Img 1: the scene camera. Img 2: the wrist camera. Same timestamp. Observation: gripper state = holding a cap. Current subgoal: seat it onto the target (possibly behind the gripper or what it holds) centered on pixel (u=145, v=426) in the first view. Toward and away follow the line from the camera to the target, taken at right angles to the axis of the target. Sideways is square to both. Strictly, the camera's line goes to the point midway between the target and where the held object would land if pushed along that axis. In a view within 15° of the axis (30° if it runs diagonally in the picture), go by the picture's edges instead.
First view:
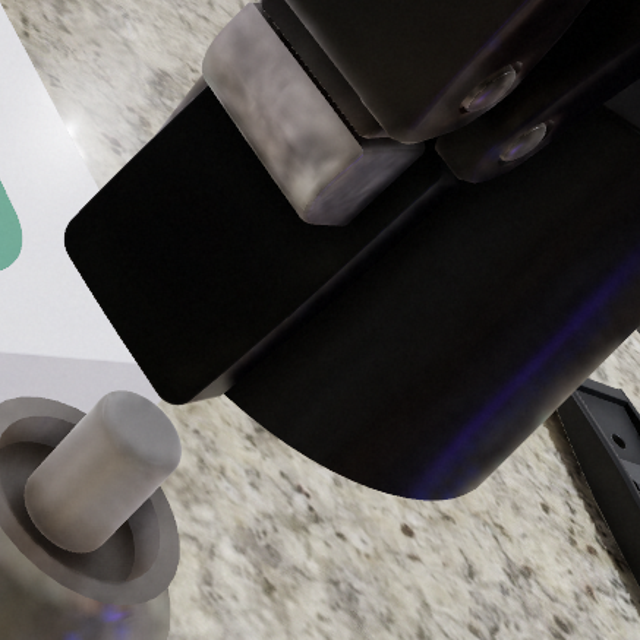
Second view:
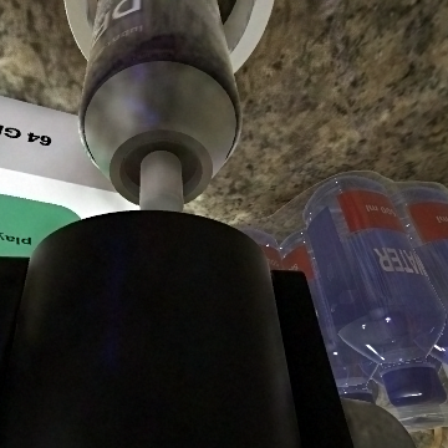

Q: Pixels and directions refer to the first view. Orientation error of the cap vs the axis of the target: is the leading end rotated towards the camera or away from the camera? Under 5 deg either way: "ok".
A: ok

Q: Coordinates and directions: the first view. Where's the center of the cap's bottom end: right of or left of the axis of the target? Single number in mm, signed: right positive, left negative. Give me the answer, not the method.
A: 4.6

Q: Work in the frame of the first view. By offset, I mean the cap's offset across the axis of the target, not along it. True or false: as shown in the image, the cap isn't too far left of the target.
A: True

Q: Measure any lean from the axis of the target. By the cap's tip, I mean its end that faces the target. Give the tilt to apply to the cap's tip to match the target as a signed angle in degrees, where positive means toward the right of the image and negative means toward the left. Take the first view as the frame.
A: -3°
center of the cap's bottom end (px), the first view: [307, 315]
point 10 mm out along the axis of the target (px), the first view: [195, 373]
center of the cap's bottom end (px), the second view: [149, 282]
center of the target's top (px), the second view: [161, 210]
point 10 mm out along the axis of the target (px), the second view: [162, 240]
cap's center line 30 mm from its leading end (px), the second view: [148, 429]
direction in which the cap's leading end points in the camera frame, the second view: [0.00, -0.87, 0.49]
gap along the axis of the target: 24.4 mm
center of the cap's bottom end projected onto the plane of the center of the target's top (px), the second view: [149, 201]
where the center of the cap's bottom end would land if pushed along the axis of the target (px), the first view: [180, 446]
